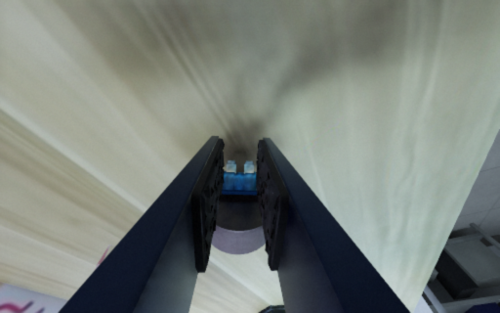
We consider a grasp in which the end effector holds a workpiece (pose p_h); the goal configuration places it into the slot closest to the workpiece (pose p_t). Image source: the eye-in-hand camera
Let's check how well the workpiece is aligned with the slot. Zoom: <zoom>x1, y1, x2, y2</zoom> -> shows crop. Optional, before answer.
<zoom>180, 130, 280, 230</zoom>
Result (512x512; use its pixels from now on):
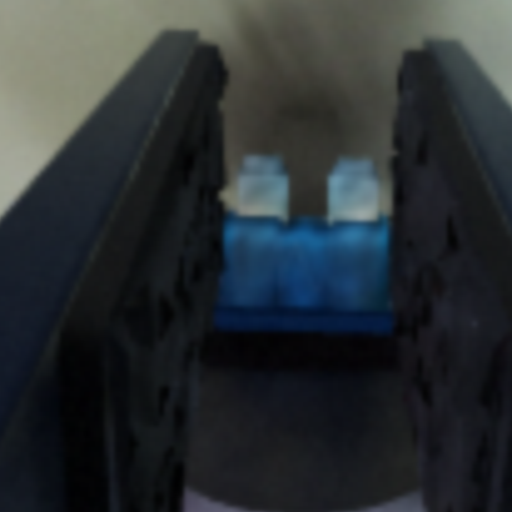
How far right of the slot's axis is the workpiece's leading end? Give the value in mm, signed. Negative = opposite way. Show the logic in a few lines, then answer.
Leading end at (304, 318), slot at (306, 328)
Gap along the axis ≈ 1.7 mm
Pushed straight in, it lands at (304, 329)
Its miss has a component of 2.0 px left
Scale that way ≈ 9.1 px/mm
Offset = 2.0 / 9.1 = 0.2 mm
So: -0.2
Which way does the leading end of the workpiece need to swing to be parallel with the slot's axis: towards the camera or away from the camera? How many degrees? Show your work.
Leading end at (304, 318)
10 mm back along its center line: (307, 235)
If it were straight, that would be at (307, 249)
The difference has a component of 16.2 px away from the camera
At about 6.65 px/mm, that's 16.2 / 6.65 = 2.4 mm
Its rear end leans asin(2.4 / 10) = 14° that way, so its leading end points towards the camera
So: 14° away
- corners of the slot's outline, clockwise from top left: (198, 290), (412, 292), (423, 370), (186, 369)
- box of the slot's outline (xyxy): [186, 290, 423, 370]
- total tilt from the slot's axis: 14°
